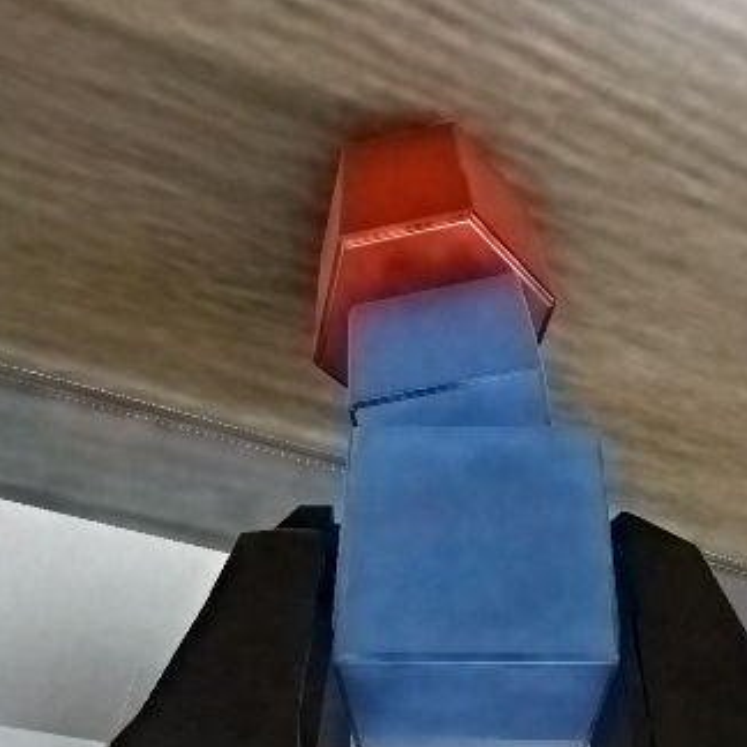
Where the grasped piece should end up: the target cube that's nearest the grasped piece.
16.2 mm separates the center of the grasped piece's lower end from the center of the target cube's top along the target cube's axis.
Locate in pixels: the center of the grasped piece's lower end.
(472, 495)

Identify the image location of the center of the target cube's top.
(462, 469)

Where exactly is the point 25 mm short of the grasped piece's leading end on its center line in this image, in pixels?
(473, 677)

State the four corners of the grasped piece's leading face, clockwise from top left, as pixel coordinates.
(346, 424), (602, 425), (574, 553), (368, 552)

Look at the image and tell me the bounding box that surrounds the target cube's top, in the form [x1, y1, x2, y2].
[342, 364, 567, 558]

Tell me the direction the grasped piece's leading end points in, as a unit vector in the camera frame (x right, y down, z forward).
[0.01, -0.86, 0.52]

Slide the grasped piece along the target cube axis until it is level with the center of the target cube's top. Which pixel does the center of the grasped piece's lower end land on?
(463, 423)

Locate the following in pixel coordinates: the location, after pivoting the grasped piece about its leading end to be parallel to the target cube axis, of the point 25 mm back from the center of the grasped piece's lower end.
(492, 642)

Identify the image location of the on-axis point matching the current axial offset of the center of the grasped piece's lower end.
(471, 542)

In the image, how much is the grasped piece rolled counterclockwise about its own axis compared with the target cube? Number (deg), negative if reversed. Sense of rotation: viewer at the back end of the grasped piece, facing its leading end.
-10

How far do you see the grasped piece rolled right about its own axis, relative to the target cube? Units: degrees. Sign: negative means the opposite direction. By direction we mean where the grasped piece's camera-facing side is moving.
10

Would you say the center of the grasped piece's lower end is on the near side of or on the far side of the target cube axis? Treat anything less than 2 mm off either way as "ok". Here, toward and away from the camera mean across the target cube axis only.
near side

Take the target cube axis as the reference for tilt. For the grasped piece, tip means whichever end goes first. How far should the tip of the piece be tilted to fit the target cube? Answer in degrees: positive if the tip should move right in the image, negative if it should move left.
-6°

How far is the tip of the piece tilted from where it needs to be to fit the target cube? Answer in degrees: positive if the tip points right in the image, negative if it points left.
+6°

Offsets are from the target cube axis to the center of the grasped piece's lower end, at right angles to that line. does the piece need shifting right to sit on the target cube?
no

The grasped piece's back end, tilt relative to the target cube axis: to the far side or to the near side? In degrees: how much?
far side, 17°
